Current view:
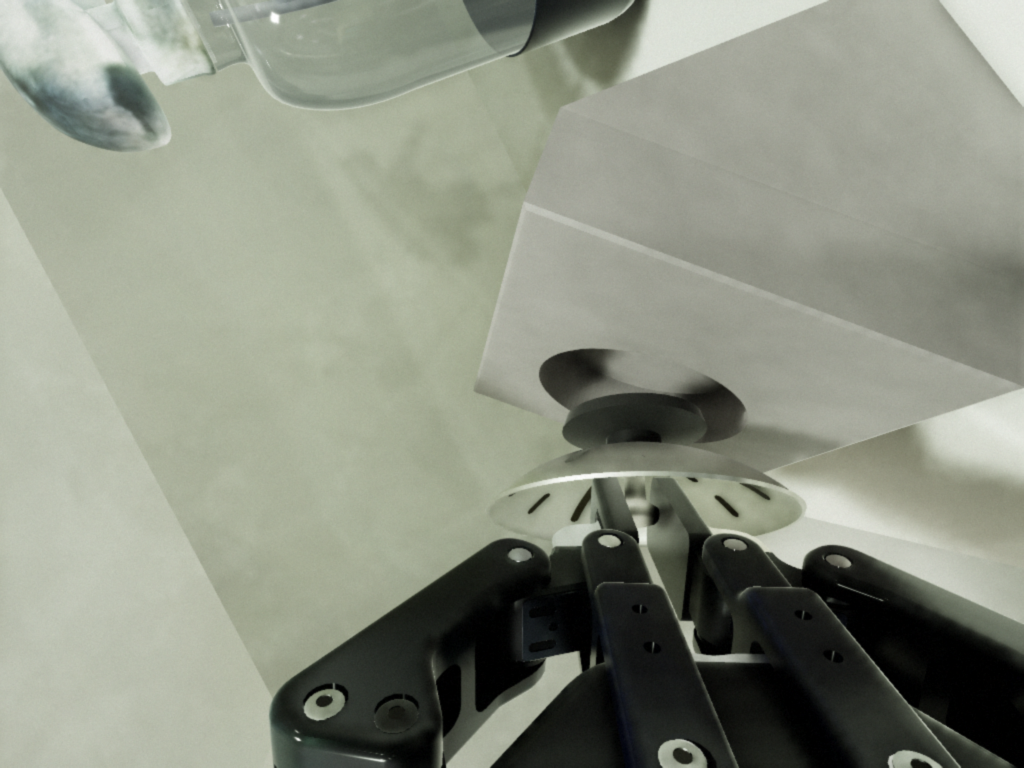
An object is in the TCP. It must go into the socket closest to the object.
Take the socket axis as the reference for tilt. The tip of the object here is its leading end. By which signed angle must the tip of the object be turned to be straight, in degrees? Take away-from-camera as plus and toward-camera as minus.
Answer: -2.2°
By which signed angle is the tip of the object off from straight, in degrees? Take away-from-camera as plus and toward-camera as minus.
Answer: +2.2°
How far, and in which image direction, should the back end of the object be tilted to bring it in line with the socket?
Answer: 15.9° to the left
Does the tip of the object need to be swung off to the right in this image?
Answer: Yes.
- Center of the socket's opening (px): [637, 401]
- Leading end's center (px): [632, 420]
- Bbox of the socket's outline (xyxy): [538, 348, 748, 443]
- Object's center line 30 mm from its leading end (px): [637, 521]
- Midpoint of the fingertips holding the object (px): [631, 506]
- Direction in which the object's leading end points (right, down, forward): [0.04, -0.90, 0.43]
